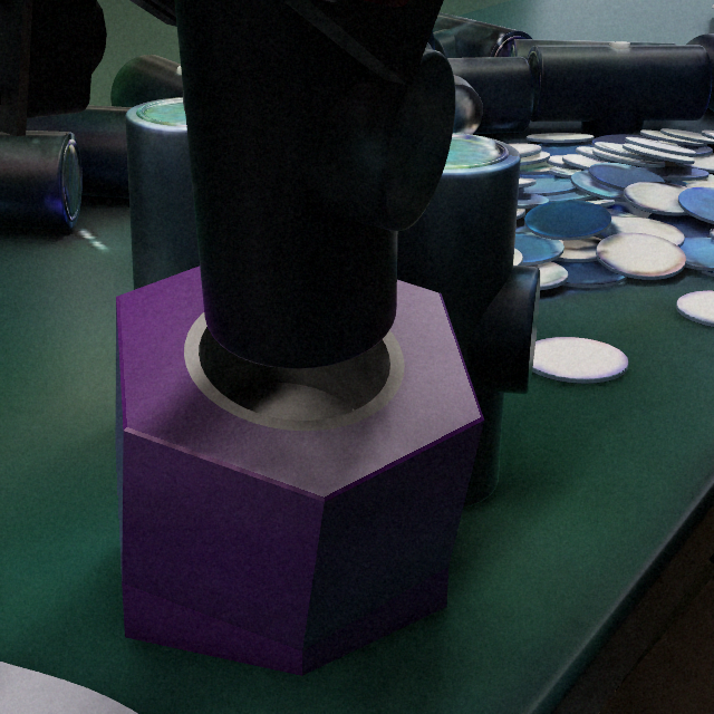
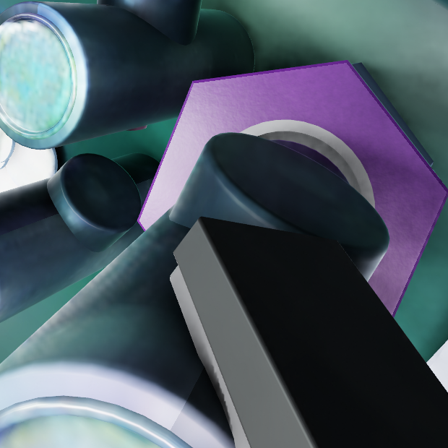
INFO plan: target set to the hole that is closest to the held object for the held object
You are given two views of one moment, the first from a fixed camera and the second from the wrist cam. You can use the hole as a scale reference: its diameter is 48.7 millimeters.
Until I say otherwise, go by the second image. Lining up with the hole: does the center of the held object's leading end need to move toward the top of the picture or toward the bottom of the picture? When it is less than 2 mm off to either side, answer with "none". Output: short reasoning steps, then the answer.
Leading end at (279, 216), hole at (285, 207)
Gap along the axis ≈ 13.4 mm
Pushed straight in, it lands at (285, 206)
Its miss has a component of 0.8 px toward the top of the picture
Scale that way ≈ 3.12 px/mm
Offset = 0.8 / 3.12 = 0.3 mm
Final answer: none
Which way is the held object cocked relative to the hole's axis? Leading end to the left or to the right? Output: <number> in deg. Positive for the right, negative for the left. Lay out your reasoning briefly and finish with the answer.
Leading end at (279, 216)
50 mm back along its center line: (235, 299)
If it were straight, that would be at (245, 272)
The difference has a component of 10.2 px to the left
At about 4.63 px/mm, that's 10.2 / 4.63 = 2.2 mm
Its back end leans asin(2.2 / 50) = 3° that way, so its leading end points to the right
Final answer: 3
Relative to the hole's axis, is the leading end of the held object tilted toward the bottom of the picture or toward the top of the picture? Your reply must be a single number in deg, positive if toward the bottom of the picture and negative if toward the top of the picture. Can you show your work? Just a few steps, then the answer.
Leading end at (279, 216)
50 mm back along its center line: (235, 299)
If it were straight, that would be at (245, 272)
The difference has a component of 29.0 px toward the bottom of the picture
At about 4.7 px/mm, that's 29.0 / 4.7 = 6.2 mm
Its back end leans asin(6.2 / 50) = 7° that way, so its leading end points toward the top of the picture
Final answer: -7
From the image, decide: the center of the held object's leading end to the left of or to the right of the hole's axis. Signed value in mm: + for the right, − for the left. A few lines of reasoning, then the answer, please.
Leading end at (279, 216), hole at (285, 207)
Gap along the axis ≈ 13.4 mm
Pushed straight in, it lands at (285, 206)
Its miss has a component of 0.2 px to the right
Scale that way ≈ 3.11 px/mm
Offset = 0.2 / 3.11 = 0.1 mm
Final answer: 0.1
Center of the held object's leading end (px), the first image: (301, 313)
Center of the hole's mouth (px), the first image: (295, 354)
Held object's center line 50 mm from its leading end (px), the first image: (293, 134)
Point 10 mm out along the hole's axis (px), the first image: (298, 324)
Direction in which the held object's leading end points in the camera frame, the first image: [0.01, 0.79, 0.61]
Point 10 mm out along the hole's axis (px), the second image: (281, 214)
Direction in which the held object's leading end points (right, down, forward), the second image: [0.22, -0.14, 0.97]
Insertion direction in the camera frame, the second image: [0.18, -0.02, 0.98]
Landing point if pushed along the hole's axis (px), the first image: (296, 355)
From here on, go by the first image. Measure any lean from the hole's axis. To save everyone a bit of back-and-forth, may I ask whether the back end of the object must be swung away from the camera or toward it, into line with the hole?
Toward
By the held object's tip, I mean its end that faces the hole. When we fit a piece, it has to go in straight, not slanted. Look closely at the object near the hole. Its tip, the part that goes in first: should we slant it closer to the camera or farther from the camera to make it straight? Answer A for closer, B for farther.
B
